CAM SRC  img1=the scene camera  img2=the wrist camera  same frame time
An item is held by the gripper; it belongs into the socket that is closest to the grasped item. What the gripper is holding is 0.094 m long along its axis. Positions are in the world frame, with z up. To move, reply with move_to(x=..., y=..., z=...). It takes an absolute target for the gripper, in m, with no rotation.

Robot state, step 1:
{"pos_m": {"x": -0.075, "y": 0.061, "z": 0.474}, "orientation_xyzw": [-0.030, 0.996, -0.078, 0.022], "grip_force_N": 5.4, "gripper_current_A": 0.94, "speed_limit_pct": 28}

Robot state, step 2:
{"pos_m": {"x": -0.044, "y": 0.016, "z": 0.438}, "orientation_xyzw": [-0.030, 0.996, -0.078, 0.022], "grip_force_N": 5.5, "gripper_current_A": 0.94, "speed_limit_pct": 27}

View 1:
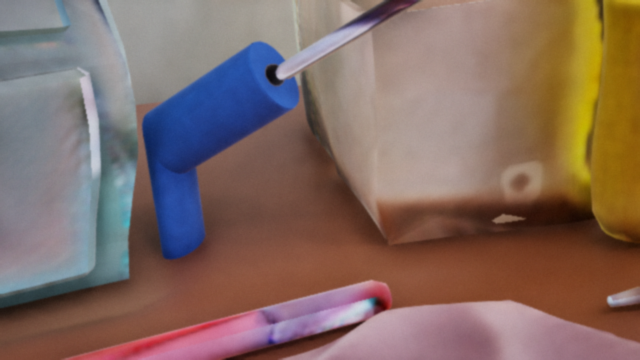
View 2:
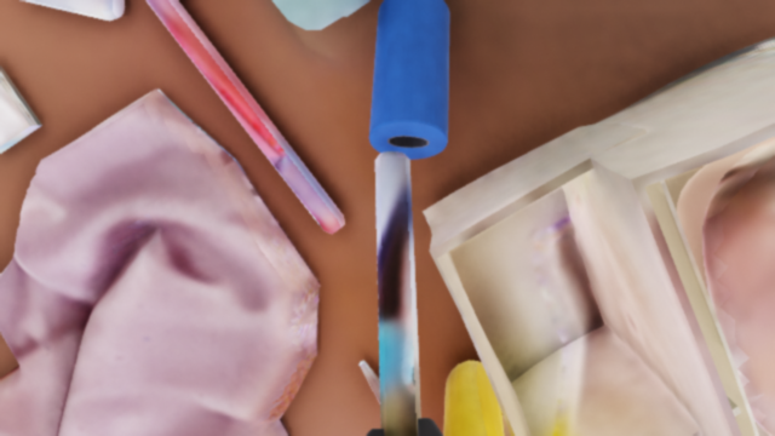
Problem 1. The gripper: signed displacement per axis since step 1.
{"x": 0.031, "y": -0.045, "z": -0.036}

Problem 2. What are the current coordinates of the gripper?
{"x": -0.044, "y": 0.016, "z": 0.438}
